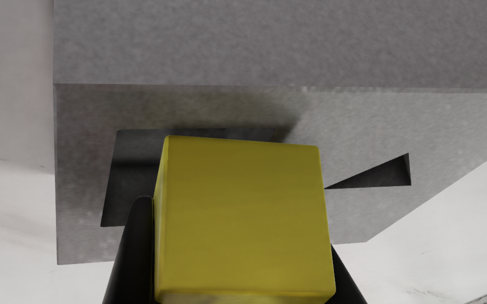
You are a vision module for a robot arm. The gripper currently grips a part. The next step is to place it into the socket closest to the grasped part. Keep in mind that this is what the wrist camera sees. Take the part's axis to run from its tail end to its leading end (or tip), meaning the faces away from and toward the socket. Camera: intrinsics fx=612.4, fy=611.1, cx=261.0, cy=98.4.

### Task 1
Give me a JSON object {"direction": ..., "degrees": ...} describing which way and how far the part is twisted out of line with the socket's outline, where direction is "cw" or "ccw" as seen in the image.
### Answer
{"direction": "ccw", "degrees": 2}
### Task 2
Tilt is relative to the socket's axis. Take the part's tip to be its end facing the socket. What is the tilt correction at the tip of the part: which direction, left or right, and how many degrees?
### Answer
Left, 6°
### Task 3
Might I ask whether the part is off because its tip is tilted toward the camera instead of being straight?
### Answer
No
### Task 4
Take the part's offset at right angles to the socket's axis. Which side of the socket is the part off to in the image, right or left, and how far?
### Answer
Right, 9.1 mm
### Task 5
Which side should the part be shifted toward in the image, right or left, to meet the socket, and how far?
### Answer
Left, 9.1 mm
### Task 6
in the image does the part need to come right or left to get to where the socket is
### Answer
left
